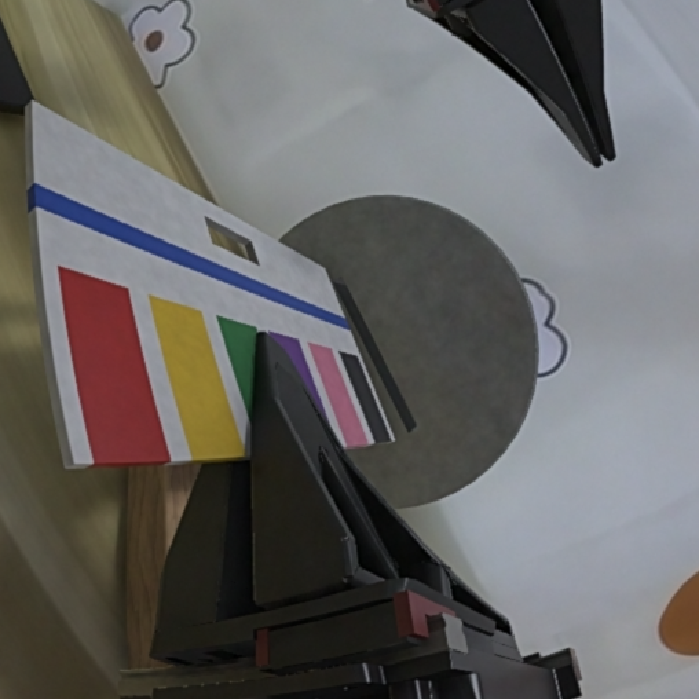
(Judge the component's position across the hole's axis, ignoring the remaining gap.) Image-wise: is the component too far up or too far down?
Too far up
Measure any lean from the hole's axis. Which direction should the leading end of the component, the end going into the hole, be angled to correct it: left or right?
left
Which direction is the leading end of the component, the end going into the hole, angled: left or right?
right
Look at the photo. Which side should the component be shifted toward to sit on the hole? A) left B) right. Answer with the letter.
A
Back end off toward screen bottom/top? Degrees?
Toward screen top, 8.4°
